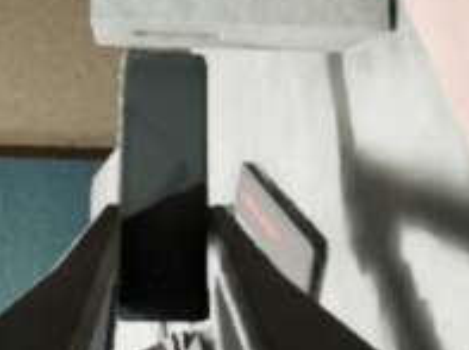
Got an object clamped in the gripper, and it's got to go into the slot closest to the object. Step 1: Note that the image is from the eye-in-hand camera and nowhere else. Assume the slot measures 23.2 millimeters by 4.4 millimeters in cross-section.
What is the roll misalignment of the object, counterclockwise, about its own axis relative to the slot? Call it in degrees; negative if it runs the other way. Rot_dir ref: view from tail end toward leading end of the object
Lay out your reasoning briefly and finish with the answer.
Across its leading end, its midline runs from (123, 50) to (205, 54)
Matched to the slot, that would run from (123, 51) to (205, 54)
So it's rolled about 2° clockwise
=> -2
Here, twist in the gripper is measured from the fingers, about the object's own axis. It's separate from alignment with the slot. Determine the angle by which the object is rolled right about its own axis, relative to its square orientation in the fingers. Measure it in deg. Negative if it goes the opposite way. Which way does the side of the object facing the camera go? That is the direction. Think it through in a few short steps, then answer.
Across its leading end, its midline runs from (123, 50) to (205, 54)
Square in the fingers, that would run from (123, 52) to (205, 53)
So it's rolled about 6° right
=> 6
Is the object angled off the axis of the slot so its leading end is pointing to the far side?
Yes
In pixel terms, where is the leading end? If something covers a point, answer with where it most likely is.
(164, 52)
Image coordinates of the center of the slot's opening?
(178, 34)
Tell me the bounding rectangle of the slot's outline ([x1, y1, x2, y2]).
[133, 31, 223, 37]
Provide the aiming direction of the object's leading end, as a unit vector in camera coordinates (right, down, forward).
[0.02, -0.96, 0.29]
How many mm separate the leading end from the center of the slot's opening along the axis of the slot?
4.2 mm
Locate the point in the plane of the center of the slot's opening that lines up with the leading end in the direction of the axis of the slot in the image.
(164, 37)
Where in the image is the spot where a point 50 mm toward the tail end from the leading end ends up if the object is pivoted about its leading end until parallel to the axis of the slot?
(160, 247)
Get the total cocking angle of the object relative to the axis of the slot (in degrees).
11°
